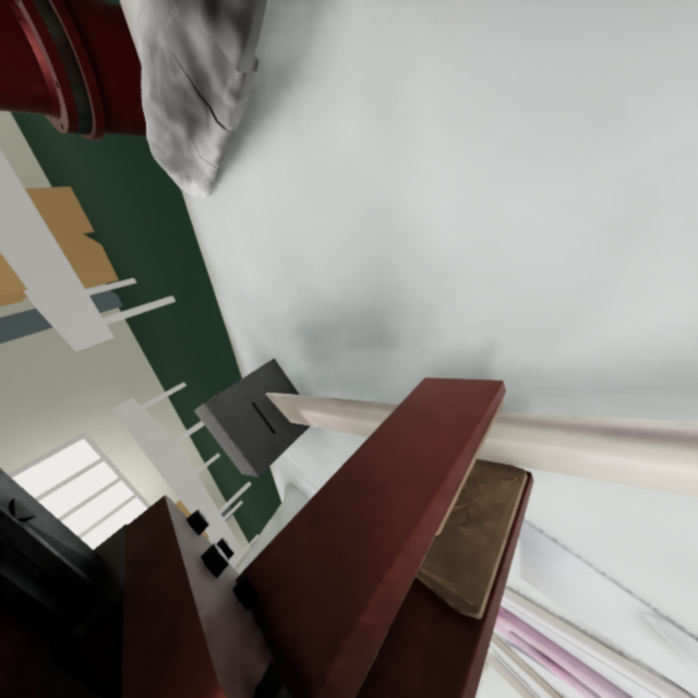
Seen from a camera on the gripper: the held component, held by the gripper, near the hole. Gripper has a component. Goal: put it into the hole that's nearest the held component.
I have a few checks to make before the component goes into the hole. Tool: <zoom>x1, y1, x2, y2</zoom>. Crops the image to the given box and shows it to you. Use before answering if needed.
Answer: <zoom>210, 310, 370, 470</zoom>
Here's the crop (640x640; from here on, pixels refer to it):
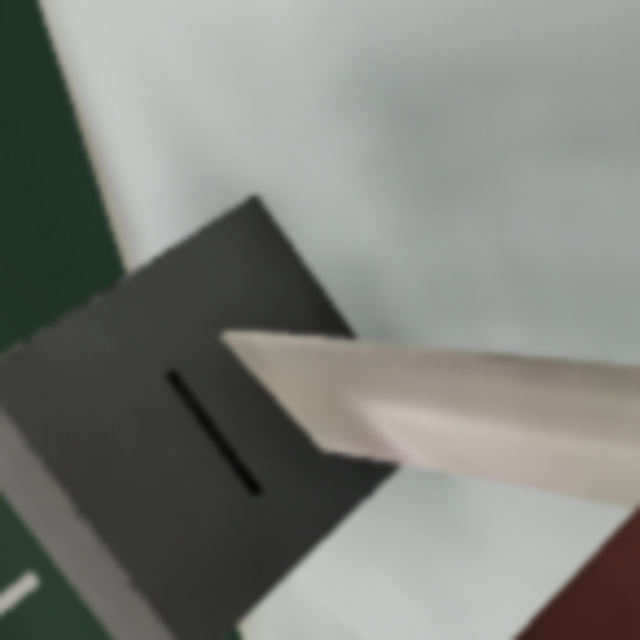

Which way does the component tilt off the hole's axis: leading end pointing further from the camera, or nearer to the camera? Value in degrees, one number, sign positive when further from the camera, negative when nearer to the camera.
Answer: -4

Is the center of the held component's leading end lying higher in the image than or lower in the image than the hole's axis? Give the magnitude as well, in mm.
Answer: higher, 3.9 mm

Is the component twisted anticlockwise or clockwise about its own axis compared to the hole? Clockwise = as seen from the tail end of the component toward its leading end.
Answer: anticlockwise

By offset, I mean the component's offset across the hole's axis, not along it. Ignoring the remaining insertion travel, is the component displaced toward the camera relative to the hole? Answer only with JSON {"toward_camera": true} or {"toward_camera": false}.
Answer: {"toward_camera": false}

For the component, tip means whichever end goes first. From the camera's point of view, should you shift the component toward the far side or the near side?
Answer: The near side

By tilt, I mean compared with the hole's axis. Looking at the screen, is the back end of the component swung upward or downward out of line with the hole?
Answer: downward

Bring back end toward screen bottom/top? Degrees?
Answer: Toward screen top, 13°
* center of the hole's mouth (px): (215, 435)
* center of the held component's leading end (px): (273, 391)
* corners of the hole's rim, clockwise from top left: (164, 376), (174, 369), (265, 493), (256, 501)
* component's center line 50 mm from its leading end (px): (489, 417)
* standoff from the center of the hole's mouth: 18.0 mm
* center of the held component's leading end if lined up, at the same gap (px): (259, 423)
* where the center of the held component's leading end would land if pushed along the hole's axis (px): (229, 406)
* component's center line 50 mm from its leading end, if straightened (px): (445, 334)
